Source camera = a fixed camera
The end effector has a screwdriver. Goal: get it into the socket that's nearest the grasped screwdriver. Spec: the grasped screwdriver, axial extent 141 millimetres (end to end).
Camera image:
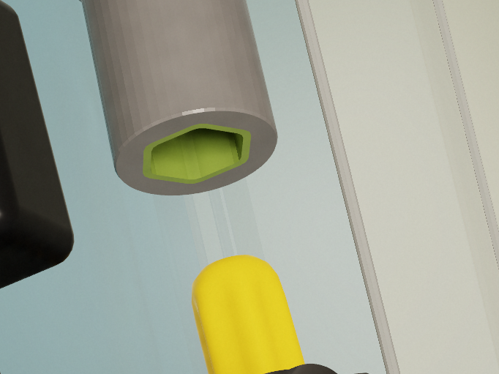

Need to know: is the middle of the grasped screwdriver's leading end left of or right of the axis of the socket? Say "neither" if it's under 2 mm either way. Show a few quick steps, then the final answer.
Leading end at (227, 263), socket at (196, 154)
Gap along the axis ≈ 25.0 mm
Pushed straight in, it lands at (203, 149)
Its miss has a component of 7.2 px right
Scale that way ≈ 5.19 px/mm
Offset = 7.2 / 5.19 = 1.4 mm
Answer: neither
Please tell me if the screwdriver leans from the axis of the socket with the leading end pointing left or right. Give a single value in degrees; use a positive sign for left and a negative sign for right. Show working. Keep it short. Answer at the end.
Leading end at (227, 263)
10 mm back along its center line: (240, 311)
If it were straight, that would be at (237, 310)
The difference has a component of 2.6 px right
At about 5.37 px/mm, that's 2.6 / 5.37 = 0.5 mm
Its back end leans asin(0.5 / 10) = 3° that way, so its leading end points left
Answer: 3
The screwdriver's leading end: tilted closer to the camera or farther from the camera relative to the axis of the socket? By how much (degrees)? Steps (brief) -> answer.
If it were straight, the screwdriver would be seen about 64° from end-on
It's seen about 70° from end-on
Its back end leans 70 - 64 = 6° farther from the camera, so its leading end points closer to the camera
Answer: 6° closer
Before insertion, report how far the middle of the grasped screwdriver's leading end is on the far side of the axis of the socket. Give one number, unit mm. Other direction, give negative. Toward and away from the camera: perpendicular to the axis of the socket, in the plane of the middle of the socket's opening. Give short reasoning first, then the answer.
Leading end at (227, 263), socket at (196, 154)
Gap along the axis ≈ 25.0 mm
Pushed straight in, it lands at (203, 149)
Its miss has a component of 3.4 px closer to the camera
Scale that way ≈ 2.51 px/mm
Offset = 3.4 / 2.51 = 1.4 mm
Answer: -1.4
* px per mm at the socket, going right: 5.2
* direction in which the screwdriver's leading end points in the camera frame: [-0.25, -0.89, 0.38]
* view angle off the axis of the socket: 61°
